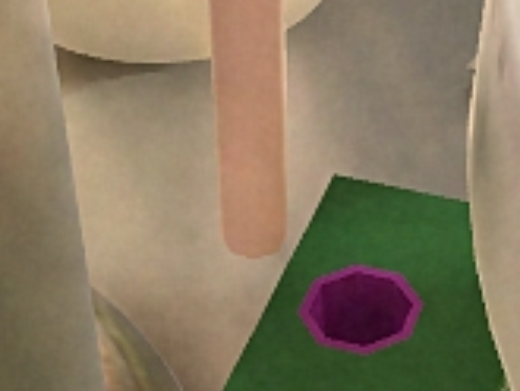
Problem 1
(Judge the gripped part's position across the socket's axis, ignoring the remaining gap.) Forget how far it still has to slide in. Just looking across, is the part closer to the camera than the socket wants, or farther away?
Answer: farther away

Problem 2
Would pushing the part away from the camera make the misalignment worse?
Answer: Yes

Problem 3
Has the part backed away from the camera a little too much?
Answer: Yes

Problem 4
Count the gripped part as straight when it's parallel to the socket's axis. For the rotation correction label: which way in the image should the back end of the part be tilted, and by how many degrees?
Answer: Left, 2°

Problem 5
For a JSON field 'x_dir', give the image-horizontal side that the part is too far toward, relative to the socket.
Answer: left

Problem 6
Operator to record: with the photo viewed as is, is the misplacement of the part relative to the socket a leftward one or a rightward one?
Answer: Leftward

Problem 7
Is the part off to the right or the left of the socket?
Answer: It's off to the left.
